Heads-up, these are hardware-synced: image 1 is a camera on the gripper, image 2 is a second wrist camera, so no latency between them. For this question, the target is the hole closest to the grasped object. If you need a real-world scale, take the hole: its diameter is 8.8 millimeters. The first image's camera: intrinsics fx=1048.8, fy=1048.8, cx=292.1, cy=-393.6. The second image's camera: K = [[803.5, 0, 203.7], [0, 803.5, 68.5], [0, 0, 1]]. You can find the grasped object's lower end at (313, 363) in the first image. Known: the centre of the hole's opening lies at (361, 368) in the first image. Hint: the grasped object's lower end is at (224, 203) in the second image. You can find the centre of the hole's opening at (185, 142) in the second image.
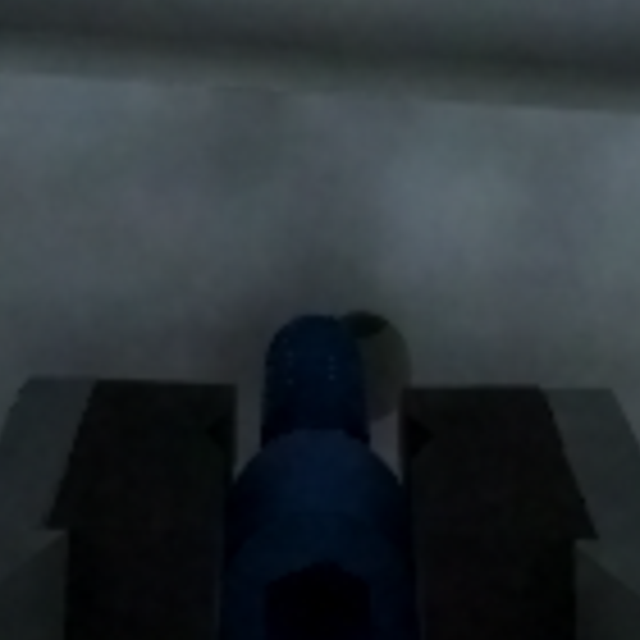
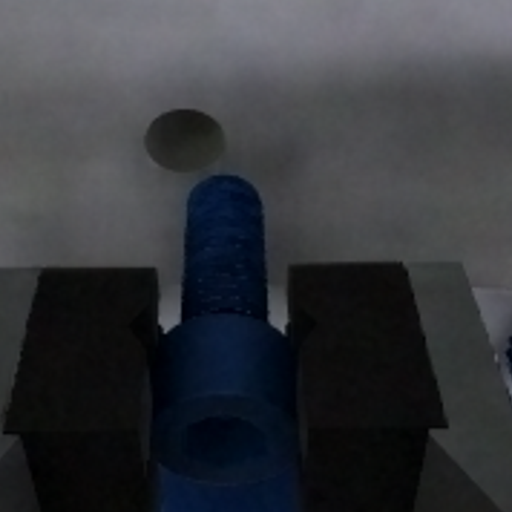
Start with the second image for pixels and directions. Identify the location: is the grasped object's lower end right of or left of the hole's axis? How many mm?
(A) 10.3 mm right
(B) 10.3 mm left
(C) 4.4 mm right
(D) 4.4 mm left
C

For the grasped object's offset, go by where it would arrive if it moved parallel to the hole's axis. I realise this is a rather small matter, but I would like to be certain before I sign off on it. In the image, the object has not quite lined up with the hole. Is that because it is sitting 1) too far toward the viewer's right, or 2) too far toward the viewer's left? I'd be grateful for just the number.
1

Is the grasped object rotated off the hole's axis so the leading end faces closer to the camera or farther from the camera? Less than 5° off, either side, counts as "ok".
ok
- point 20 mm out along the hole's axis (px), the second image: (179, 277)

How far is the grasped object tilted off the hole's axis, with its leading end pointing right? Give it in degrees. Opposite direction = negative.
1
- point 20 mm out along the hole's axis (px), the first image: (372, 531)
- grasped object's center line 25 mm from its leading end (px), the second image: (224, 412)
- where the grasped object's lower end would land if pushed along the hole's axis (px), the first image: (313, 323)
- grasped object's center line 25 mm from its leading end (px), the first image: (318, 594)

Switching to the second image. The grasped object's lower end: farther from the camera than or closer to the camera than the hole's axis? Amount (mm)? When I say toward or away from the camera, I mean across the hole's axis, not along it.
farther, 3.4 mm
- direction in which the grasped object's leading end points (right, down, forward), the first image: [0.01, 0.15, 0.99]
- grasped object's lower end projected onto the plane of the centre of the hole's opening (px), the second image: (223, 166)
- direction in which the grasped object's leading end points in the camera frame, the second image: [0.02, -0.55, 0.83]

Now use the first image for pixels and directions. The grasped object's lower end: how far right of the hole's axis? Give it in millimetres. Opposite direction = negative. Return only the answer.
-4.2
